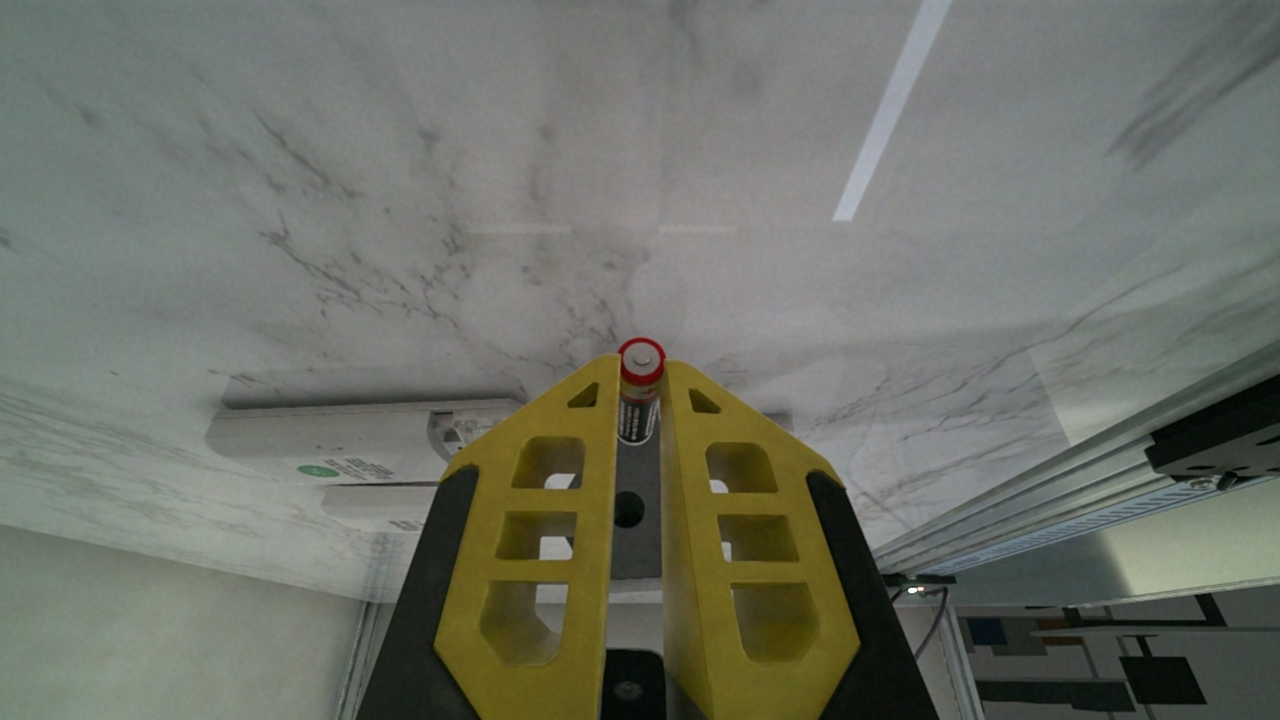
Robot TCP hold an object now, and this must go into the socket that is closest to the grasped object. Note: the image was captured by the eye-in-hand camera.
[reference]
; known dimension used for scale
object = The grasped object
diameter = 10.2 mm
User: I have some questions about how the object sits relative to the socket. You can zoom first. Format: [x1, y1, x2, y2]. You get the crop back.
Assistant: [530, 340, 760, 570]
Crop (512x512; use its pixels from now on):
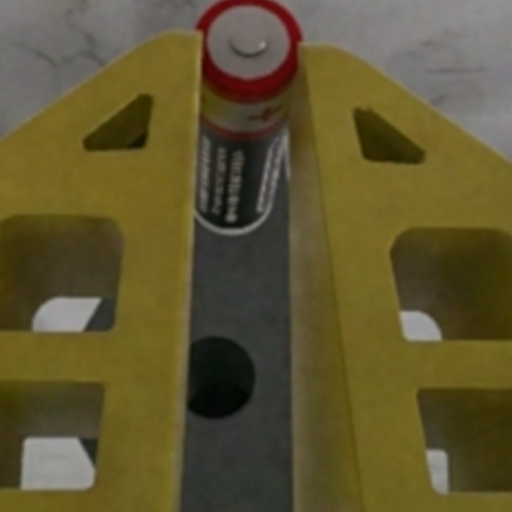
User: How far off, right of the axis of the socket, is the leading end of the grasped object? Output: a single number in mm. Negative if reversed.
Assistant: 4.6
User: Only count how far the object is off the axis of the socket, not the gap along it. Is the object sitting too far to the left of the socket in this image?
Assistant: No
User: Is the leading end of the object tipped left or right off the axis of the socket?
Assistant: left
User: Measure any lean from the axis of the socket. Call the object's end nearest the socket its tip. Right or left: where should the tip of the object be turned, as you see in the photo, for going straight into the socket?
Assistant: right
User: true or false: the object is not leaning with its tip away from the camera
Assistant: false
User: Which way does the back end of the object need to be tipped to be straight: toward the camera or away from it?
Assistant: The back end needs to be tipped away from the camera.
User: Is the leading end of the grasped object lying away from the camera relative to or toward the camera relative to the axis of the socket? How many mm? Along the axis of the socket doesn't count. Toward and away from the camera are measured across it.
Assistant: 12.2 mm away
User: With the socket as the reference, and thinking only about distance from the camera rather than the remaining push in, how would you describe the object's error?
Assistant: Further from the camera than the target
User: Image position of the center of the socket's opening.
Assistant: [214, 376]
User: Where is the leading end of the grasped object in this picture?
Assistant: [230, 197]
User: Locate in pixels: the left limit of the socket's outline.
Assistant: [173, 381]
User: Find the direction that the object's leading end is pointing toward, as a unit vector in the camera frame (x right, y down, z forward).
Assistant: [-0.05, 0.44, 0.90]
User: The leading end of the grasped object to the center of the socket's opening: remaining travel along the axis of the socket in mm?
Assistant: Can't tell exactly from nearly end-on: probably 24 to 43 mm. A look from the side would help.
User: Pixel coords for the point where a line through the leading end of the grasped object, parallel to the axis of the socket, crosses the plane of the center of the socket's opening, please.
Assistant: [236, 292]
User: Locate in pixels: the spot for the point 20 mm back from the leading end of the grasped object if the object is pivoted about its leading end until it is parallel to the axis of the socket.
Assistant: [225, 124]
